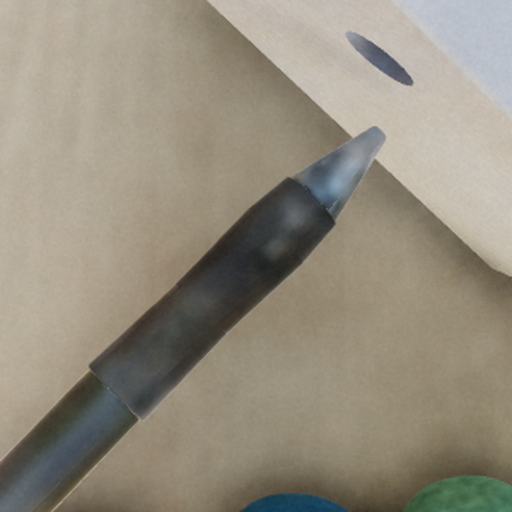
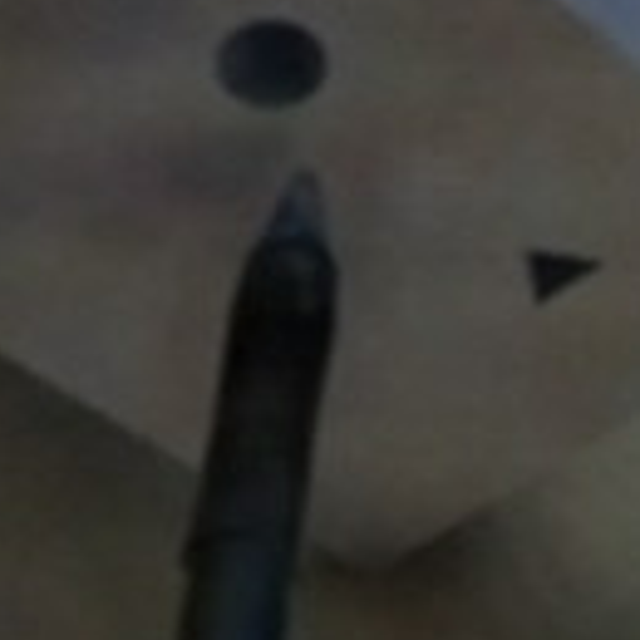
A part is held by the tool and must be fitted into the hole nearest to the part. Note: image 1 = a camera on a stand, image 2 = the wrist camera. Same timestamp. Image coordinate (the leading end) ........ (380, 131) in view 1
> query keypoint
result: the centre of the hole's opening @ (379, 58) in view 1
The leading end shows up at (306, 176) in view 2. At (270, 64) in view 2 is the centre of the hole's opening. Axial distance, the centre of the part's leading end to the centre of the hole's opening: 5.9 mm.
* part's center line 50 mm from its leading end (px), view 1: (117, 396)
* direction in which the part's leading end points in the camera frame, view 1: [0.70, -0.71, 0.03]
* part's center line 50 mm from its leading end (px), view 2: (245, 573)
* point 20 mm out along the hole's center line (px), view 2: (269, 209)
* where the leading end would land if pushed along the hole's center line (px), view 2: (305, 135)
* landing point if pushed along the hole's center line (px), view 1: (407, 97)
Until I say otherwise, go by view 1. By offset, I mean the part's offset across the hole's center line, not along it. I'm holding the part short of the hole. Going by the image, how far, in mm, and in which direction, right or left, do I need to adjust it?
6.1 mm, left
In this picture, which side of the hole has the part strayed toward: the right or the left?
It has strayed toward the right.
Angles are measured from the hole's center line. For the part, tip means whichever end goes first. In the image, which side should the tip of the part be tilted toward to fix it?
Left
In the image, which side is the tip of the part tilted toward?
Right
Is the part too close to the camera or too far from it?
Too far
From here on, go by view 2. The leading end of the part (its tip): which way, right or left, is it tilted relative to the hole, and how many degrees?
Right, 6.3°
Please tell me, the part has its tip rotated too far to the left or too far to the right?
Too far to the right.
